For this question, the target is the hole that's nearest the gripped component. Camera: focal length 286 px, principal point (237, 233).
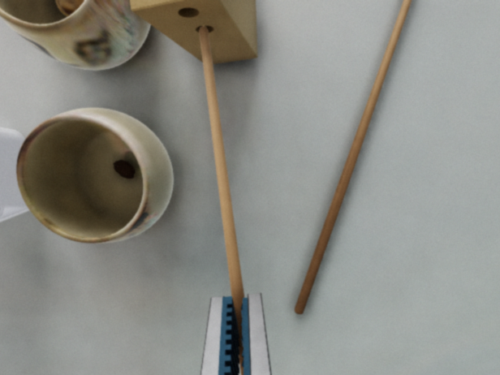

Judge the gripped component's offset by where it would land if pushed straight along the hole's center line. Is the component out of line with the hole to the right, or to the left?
right

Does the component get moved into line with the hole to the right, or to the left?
left

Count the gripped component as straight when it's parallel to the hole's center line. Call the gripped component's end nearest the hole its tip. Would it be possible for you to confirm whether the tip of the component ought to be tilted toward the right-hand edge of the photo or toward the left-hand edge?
It ought to be tilted toward the right-hand edge.

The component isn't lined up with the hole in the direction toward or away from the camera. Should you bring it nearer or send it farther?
Nearer

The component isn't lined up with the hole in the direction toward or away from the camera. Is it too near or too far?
Too far

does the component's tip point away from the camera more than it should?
yes

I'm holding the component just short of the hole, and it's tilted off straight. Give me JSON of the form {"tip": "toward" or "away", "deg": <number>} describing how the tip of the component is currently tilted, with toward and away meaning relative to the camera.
{"tip": "away", "deg": 10}
